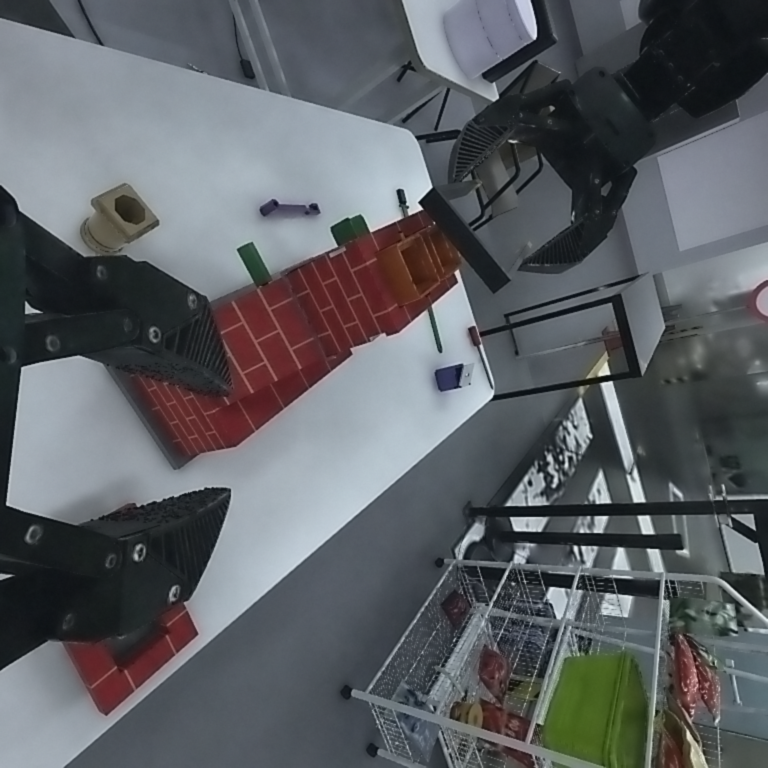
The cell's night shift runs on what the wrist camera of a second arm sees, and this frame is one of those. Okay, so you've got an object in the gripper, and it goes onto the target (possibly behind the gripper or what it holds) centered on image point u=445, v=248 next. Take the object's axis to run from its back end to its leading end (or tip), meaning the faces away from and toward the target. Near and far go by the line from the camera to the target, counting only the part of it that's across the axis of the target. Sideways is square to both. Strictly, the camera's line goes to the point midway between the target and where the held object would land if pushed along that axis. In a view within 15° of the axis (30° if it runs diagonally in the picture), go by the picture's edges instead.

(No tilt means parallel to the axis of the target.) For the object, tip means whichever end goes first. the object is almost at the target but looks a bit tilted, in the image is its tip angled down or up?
its tip is angled down.
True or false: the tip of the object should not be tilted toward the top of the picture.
False
